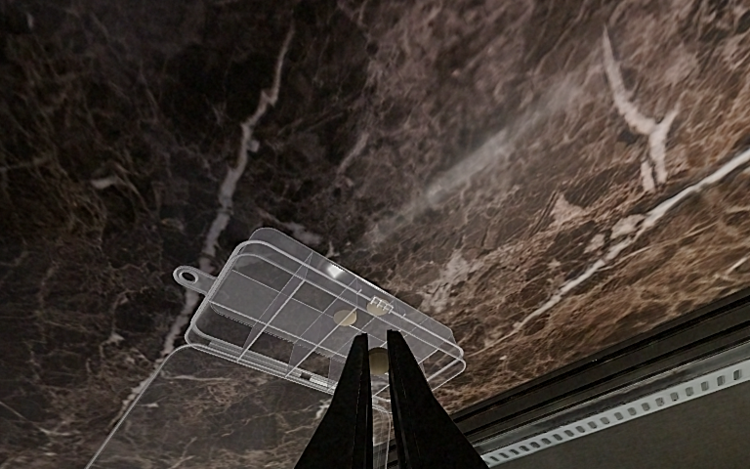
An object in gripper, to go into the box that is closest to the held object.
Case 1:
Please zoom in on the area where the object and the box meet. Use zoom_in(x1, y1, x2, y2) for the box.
zoom_in(300, 230, 480, 410)
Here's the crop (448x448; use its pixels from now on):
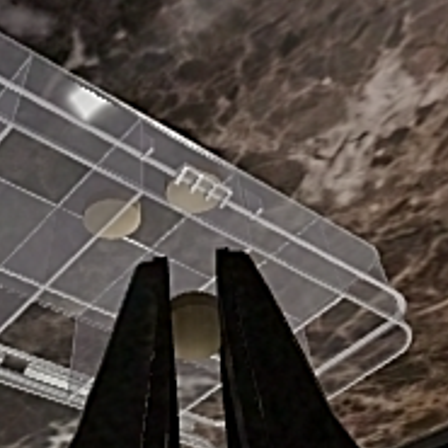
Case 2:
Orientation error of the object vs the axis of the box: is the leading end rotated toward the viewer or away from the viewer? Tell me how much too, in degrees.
Away, 12 deg
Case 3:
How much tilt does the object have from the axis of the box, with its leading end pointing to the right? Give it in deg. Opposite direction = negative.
1
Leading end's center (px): [193, 312]
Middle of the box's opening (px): [147, 267]
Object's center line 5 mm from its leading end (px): [195, 336]
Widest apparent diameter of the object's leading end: 68 px
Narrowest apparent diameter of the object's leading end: 54 px
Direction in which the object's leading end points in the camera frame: [-0.04, -0.30, 0.95]
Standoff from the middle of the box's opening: 8.7 mm
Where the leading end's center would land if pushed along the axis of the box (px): [190, 268]
